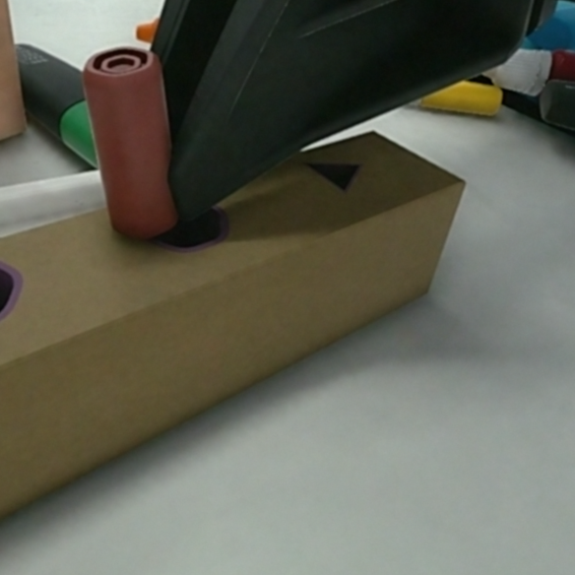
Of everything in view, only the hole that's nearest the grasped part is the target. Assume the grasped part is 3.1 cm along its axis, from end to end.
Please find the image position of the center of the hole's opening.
(184,222)
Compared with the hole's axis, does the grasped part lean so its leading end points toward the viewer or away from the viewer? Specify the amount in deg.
Away, 5°
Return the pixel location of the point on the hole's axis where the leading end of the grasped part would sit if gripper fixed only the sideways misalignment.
(184,217)
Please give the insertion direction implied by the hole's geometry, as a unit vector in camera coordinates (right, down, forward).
[-0.05, 0.85, 0.52]
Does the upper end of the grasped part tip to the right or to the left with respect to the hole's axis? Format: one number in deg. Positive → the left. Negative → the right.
6
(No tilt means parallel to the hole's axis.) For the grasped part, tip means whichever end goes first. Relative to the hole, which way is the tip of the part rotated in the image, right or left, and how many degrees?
Right, 6 degrees
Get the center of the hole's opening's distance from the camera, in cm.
9.9 cm
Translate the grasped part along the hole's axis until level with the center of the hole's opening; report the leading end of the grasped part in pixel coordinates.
(145,221)
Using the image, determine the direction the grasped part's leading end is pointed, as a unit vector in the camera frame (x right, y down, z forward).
[0.04, 0.80, 0.61]
